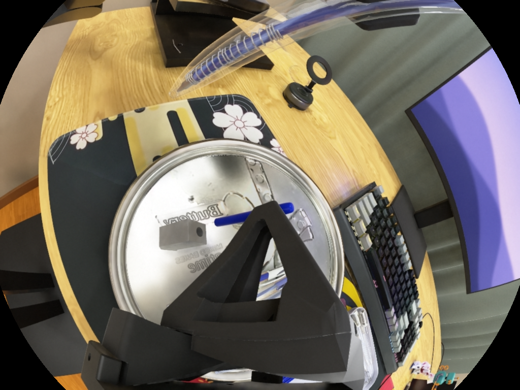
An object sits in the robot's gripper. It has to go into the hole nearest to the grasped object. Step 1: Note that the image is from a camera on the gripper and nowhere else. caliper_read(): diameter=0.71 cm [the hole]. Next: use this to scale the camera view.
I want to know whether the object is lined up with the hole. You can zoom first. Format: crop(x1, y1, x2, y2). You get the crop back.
crop(170, 180, 270, 280)
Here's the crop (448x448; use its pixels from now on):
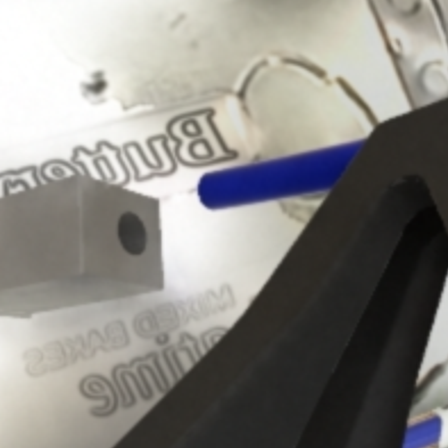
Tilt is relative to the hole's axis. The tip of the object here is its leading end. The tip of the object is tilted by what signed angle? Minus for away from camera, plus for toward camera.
-9°
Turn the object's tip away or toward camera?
toward
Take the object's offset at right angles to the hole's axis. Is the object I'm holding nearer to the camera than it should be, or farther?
It's farther than it should be.
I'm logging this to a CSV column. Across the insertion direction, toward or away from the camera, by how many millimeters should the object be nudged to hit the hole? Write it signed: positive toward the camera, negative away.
3
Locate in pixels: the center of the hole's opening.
(132,233)
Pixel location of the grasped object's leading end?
(210,191)
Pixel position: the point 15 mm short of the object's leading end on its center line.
(284,177)
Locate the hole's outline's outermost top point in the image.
(126,212)
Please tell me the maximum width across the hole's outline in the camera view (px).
44
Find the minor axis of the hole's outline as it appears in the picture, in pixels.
28
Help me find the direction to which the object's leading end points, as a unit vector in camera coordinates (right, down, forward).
[-0.85, 0.23, 0.48]
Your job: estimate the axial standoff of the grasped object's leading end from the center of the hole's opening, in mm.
15
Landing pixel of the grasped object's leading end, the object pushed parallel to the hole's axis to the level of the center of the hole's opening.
(139,210)
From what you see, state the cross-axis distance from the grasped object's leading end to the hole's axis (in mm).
5
